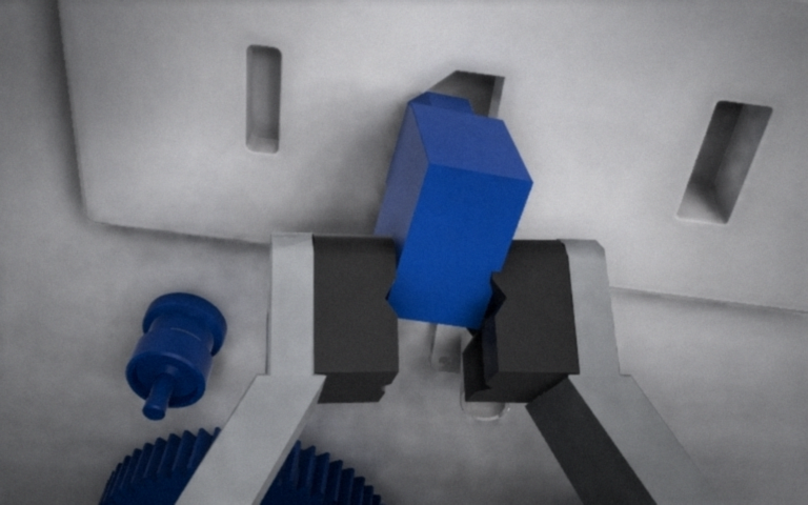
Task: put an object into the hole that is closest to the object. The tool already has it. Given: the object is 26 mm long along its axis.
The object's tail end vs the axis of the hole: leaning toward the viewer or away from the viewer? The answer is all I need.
Toward
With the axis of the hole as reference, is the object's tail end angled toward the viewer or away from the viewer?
Toward
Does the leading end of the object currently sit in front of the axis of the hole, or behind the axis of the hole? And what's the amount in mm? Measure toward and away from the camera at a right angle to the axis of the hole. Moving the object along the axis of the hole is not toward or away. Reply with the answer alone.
Behind, 1.5 mm
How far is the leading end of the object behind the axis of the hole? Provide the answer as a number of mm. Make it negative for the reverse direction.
1.5
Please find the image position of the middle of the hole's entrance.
(456, 132)
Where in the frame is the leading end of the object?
(424, 147)
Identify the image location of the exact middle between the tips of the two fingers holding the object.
(428, 242)
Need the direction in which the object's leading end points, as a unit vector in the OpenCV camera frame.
[-0.12, -0.54, 0.83]
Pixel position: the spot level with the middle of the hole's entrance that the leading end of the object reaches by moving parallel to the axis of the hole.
(425, 140)
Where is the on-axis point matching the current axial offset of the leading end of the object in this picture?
(456, 140)
